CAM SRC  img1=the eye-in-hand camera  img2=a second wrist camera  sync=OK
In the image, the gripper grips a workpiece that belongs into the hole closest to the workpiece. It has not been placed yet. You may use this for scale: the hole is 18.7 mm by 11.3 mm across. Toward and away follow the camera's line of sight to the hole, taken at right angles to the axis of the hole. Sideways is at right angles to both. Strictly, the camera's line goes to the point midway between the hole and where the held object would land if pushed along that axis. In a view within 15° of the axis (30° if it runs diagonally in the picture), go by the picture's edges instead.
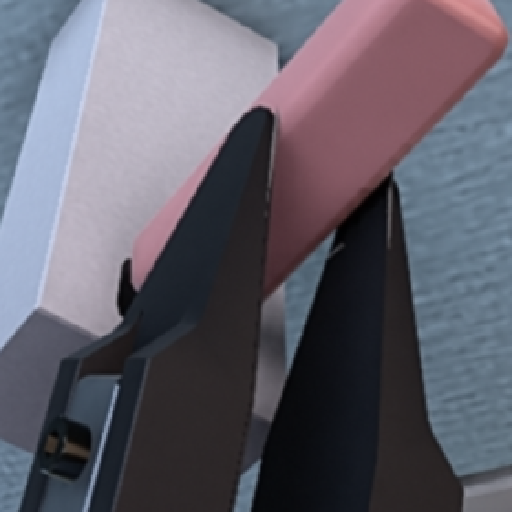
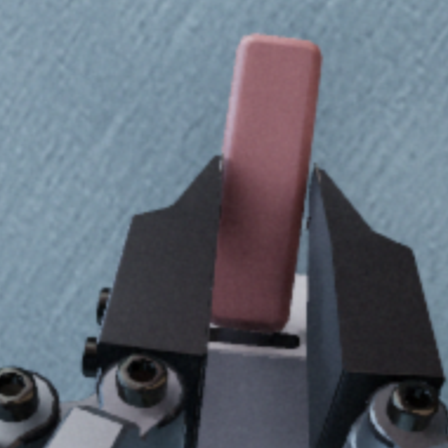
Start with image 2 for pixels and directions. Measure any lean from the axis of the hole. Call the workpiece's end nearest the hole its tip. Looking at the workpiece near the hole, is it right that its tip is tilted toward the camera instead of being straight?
Yes

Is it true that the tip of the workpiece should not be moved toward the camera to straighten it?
Yes

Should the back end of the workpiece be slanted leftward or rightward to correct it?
It should be slanted leftward.

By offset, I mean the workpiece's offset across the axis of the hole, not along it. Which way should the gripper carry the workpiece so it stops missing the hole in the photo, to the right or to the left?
It should carry it to the right.

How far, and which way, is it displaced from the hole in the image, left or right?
1.8 mm left

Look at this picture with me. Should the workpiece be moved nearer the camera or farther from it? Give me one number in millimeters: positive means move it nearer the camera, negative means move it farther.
+0.8 mm

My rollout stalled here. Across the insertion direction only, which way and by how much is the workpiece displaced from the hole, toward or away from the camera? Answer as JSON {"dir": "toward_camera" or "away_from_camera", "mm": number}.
{"dir": "away_from_camera", "mm": 0.8}

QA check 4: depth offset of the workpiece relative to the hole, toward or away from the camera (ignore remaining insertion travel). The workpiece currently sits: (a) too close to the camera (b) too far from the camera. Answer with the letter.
b
